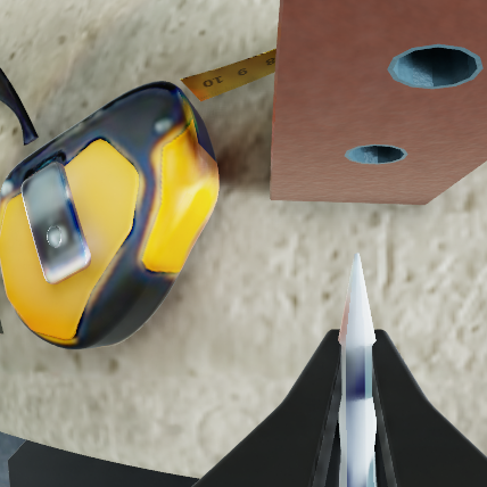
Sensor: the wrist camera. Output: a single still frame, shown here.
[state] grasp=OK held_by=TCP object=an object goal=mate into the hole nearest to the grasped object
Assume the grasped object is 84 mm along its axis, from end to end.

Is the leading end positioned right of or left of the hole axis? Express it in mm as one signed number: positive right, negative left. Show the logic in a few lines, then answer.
Leading end at (356, 253), hole at (376, 154)
Gap along the axis ≈ 23.4 mm
Pushed straight in, it lands at (356, 144)
Its miss has a component of 20.0 px left
Scale that way ≈ 4.54 px/mm
Offset = 20.0 / 4.54 = 4.4 mm
Final answer: -4.4
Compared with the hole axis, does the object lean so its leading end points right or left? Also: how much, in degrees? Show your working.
Leading end at (356, 253)
30 mm back along its center line: (357, 400)
If it were straight, that would be at (359, 400)
The difference has a component of 1.7 px left
At about 4.97 px/mm, that's 1.7 / 4.97 = 0.3 mm
Its tail end leans asin(0.3 / 30) = 1° that way, so its leading end points right
Final answer: 1° right
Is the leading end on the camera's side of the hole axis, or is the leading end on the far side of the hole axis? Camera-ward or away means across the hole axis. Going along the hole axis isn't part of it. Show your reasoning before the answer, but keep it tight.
Leading end at (356, 253), hole at (376, 154)
Gap along the axis ≈ 23.4 mm
Pushed straight in, it lands at (356, 144)
Its miss has a component of 10.9 px towards the camera
Scale that way ≈ 1.47 px/mm
Offset = 10.9 / 1.47 = 7.4 mm
Final answer: camera's side
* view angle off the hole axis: 72°
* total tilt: 1°
